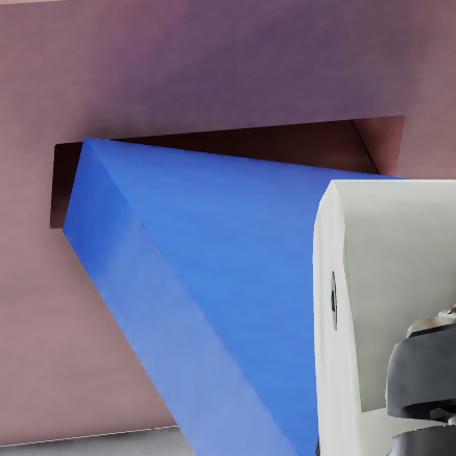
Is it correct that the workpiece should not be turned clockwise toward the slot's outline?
Yes

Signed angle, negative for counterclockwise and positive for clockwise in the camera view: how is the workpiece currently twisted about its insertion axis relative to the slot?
13°

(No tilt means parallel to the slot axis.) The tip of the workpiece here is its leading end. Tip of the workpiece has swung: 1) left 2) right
1

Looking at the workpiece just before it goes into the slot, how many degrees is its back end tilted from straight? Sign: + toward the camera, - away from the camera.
+13°

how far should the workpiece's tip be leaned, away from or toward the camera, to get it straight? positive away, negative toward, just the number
-13°

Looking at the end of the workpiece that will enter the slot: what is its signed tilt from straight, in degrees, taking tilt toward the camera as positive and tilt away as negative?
-13°
